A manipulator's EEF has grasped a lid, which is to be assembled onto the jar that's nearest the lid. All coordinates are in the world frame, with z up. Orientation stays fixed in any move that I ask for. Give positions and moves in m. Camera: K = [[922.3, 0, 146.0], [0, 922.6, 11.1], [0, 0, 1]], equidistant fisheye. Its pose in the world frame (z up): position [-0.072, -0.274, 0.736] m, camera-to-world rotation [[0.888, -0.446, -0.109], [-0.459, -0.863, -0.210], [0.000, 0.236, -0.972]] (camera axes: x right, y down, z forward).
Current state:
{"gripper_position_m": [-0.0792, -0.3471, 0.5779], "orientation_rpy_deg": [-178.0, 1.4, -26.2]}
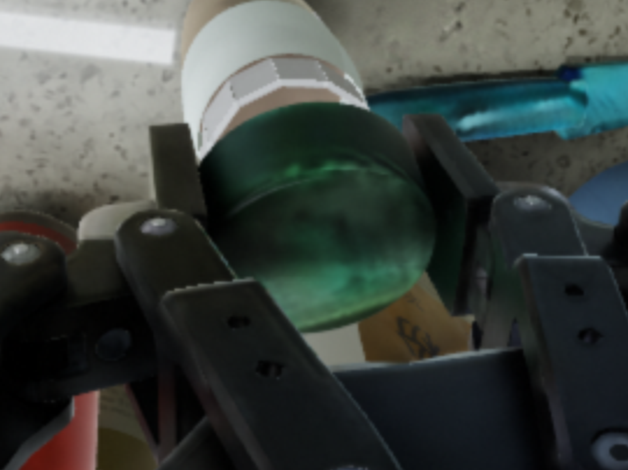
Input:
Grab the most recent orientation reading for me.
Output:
[-178.0, 1.4, -26.2]

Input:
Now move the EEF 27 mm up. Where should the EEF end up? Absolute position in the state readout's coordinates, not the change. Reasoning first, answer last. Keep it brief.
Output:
Now at [-0.0792, -0.3471, 0.5779]
Move by [0.0000, 0.0000, 0.0270]
x: -0.0792 + 0.0000 = -0.0792
y: -0.3471 + 0.0000 = -0.3471
z: 0.5779 + 0.0270 = 0.6049
Answer: [-0.0792, -0.3471, 0.6049]

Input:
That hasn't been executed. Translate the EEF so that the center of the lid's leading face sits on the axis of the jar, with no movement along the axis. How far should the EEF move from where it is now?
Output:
[0.0001, -0.0020, 0.0000]
